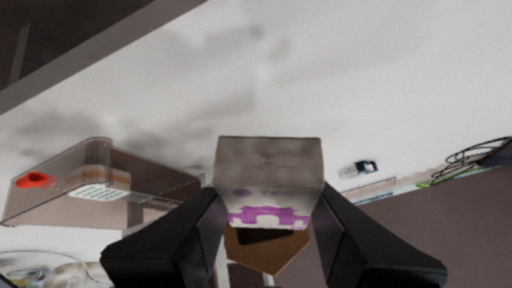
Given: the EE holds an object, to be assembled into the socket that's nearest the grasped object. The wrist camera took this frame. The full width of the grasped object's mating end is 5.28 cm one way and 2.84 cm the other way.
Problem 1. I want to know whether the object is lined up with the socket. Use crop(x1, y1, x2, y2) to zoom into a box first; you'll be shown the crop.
crop(210, 140, 340, 270)
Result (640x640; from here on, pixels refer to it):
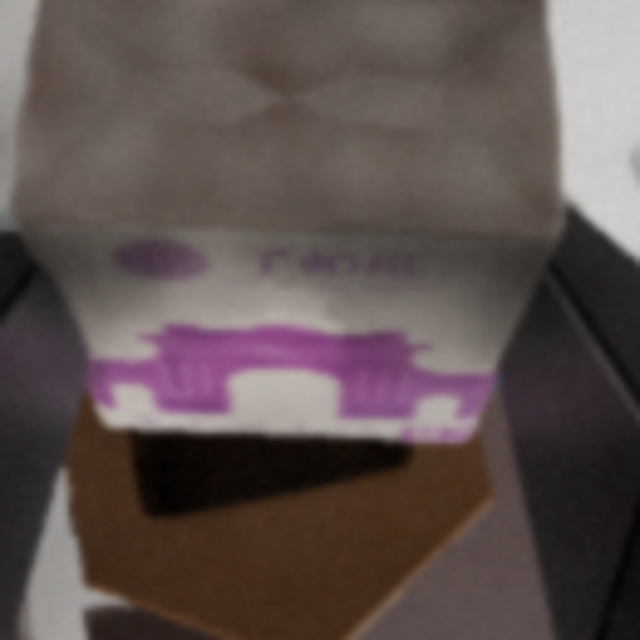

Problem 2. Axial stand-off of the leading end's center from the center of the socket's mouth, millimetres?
Can't tell exactly when looking along the axis: roughly 70 to 99 mm. A side view would help.

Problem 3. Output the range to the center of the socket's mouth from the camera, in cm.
28.0 cm

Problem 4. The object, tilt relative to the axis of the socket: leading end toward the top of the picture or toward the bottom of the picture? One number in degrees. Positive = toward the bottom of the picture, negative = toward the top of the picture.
6

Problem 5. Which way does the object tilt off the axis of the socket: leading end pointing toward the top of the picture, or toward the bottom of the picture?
Down

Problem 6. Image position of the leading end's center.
(287, 343)

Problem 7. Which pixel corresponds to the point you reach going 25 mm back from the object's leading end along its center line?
(287, 283)

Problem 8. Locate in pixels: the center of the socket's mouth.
(265, 418)

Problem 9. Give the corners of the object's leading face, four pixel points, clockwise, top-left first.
(115, 248), (466, 259), (474, 446), (98, 432)

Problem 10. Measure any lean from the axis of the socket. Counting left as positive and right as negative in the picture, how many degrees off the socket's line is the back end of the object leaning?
-2°

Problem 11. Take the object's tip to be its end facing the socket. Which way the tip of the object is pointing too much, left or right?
It points too much to the left.

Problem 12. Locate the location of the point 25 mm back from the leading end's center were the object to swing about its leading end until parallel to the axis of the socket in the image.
(278, 303)

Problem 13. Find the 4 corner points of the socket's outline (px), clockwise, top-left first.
(118, 372), (381, 315), (418, 465), (143, 525)

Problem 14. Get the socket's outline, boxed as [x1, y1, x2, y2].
[118, 315, 418, 525]

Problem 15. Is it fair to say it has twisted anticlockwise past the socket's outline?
No
